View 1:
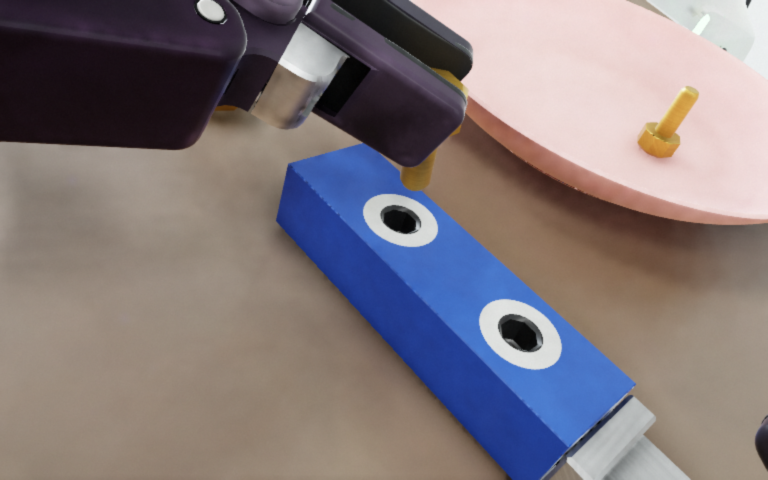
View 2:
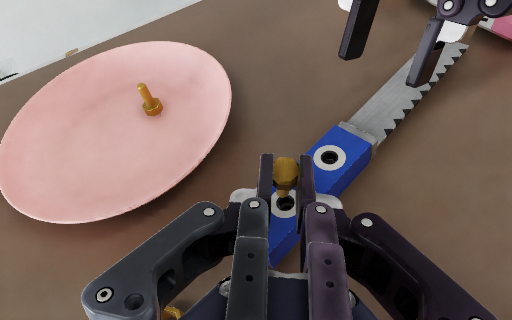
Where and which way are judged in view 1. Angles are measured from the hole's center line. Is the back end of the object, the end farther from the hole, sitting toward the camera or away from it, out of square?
Toward the camera

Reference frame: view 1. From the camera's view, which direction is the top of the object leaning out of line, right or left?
Left

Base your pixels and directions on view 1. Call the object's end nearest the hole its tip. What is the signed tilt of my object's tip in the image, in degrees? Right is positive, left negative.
7°

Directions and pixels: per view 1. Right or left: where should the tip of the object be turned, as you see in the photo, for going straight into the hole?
left
